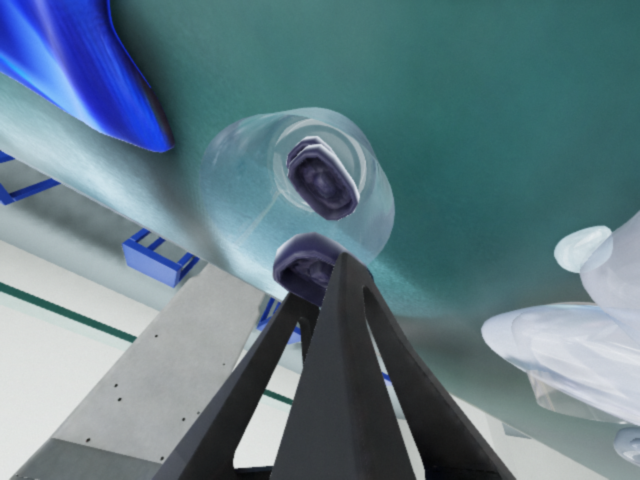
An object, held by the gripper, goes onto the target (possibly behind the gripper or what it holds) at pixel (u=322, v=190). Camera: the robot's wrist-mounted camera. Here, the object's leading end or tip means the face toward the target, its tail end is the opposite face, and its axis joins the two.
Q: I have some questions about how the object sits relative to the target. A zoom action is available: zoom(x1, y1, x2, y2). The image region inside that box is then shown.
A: zoom(180, 100, 420, 340)
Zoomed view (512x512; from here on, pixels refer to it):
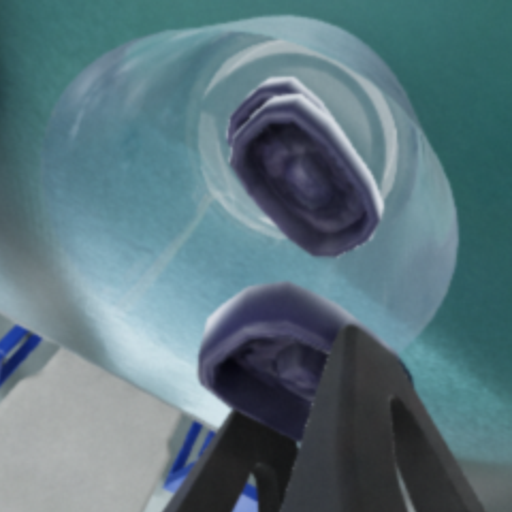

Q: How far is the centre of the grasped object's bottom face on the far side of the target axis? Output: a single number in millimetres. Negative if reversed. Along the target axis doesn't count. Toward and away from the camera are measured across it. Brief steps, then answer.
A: Leading end at (312, 352), target at (303, 193)
Gap along the axis ≈ 47.0 mm
Pushed straight on, it lands at (344, 237)
Its miss has a component of 27.2 px away from the camera
Scale that way ≈ 2.8 px/mm
Offset = 27.2 / 2.8 = 9.7 mm
Answer: +9.7

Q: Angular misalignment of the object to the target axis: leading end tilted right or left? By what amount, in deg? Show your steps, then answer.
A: Leading end at (312, 352)
10 mm back along its center line: (311, 389)
If it were straight, that would be at (302, 388)
The difference has a component of 9.3 px right
At about 4.66 px/mm, that's 9.3 / 4.66 = 2.0 mm
Its tail end leans asin(2.0 / 10) = 12° that way, so its leading end points left
Answer: Left, 12°

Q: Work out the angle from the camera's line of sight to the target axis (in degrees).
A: 32°

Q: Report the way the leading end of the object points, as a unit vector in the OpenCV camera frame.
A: [0.03, -0.69, 0.72]

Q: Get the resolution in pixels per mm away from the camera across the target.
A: 3.0
